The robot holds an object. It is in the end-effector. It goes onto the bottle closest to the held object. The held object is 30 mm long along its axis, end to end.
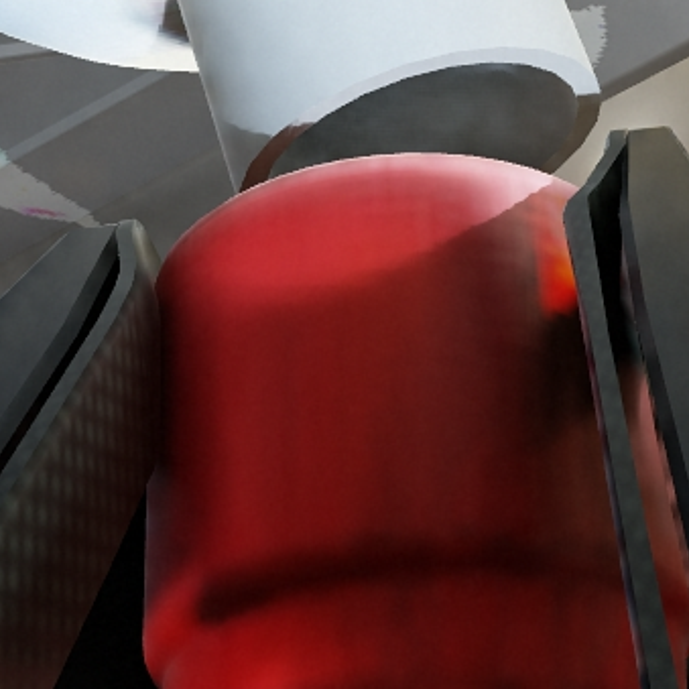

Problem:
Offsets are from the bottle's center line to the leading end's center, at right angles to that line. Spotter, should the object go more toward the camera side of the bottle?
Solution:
No
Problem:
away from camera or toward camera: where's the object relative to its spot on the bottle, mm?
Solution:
toward camera, 0.6 mm
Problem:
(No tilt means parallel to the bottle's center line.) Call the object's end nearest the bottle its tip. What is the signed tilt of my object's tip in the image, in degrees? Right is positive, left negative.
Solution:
13°
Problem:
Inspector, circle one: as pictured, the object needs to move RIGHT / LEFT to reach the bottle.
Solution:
Right
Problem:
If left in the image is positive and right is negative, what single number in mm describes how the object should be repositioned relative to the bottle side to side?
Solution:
-3.5 mm
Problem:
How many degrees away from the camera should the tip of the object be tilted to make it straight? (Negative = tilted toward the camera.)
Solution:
-8°
